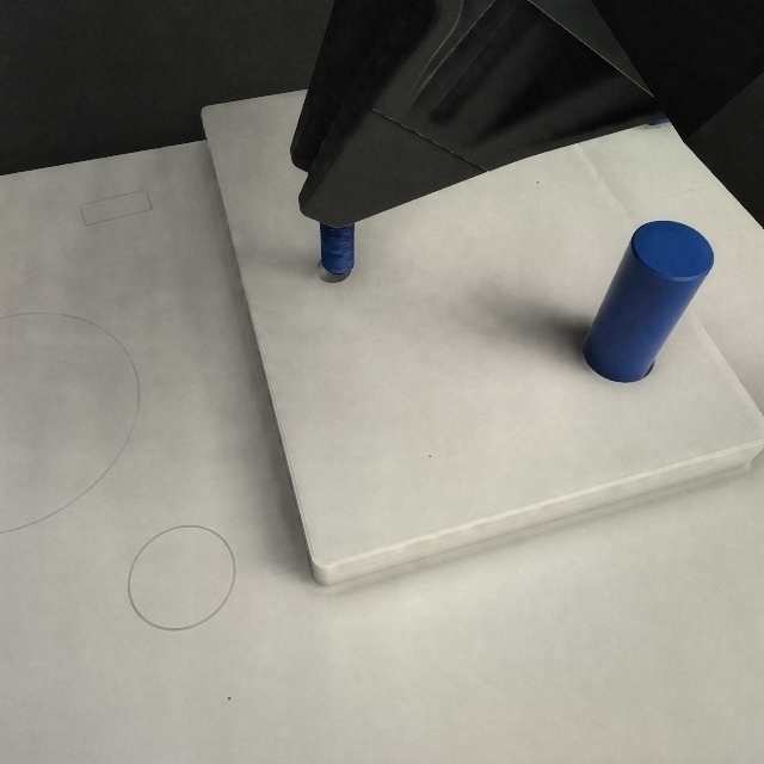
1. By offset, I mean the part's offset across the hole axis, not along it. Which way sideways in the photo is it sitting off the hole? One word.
right

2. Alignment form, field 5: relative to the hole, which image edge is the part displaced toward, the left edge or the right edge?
Right edge

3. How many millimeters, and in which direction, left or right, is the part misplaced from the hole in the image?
1 mm, right

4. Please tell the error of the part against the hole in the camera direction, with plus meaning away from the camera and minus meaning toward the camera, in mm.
-1 mm
